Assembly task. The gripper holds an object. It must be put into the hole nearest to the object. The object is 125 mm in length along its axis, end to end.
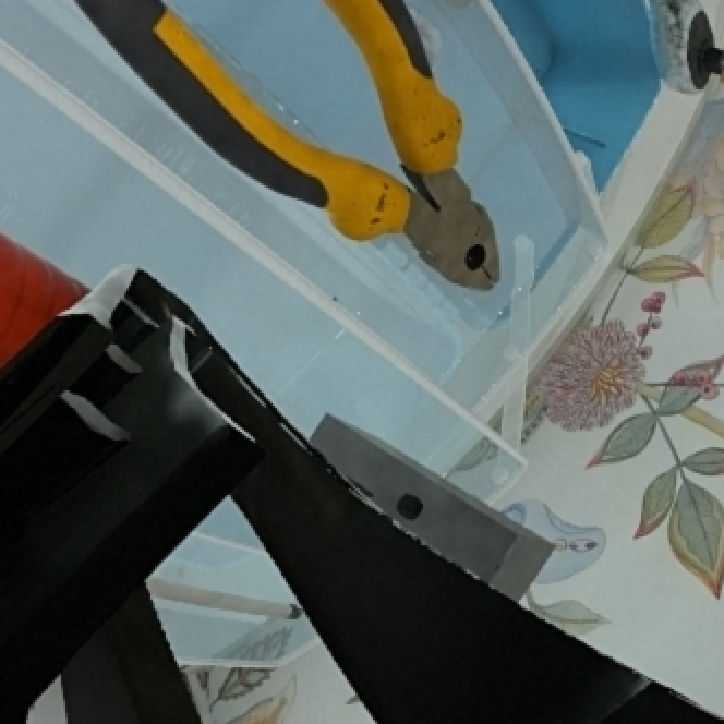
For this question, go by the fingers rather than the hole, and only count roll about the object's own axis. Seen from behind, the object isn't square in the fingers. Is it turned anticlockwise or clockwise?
anticlockwise

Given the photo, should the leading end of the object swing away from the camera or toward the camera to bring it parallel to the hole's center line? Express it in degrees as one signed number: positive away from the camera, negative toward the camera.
-11

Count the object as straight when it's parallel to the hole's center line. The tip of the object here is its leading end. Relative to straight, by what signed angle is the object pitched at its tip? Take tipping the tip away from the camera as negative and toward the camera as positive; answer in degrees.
-11°

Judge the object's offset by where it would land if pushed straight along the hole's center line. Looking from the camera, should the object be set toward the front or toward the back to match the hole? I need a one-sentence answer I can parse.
It should be set toward the front.

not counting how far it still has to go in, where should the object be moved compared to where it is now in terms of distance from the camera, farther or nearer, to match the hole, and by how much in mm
nearer, 9.4 mm
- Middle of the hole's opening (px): [409, 506]
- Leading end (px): [368, 491]
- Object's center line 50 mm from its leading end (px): [254, 450]
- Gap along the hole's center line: 4.7 mm
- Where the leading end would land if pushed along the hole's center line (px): [378, 495]
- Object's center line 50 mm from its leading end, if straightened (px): [217, 432]
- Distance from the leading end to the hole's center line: 9.4 mm
